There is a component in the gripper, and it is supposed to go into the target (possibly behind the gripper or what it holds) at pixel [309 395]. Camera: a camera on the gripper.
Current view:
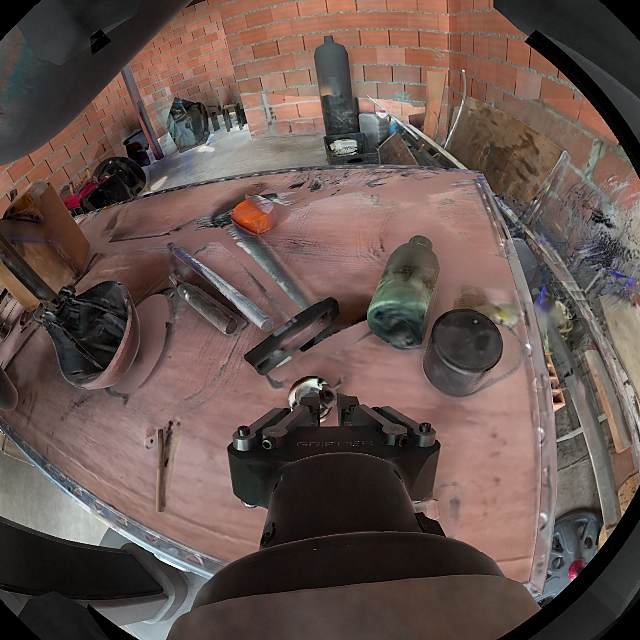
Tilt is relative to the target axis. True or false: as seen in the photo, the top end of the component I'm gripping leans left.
False
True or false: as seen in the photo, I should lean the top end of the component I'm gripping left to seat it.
True
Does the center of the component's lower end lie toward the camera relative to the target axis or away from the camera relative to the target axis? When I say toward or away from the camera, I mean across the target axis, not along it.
Toward
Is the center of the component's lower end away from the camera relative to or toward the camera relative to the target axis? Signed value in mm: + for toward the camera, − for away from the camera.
13
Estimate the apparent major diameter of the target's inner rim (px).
30
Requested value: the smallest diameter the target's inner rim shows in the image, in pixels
27
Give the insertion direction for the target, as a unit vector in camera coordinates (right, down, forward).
[0.13, 0.59, 0.80]
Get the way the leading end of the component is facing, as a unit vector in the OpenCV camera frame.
[0.00, 0.66, 0.75]
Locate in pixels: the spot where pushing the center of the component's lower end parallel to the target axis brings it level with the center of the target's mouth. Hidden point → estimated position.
(328, 403)
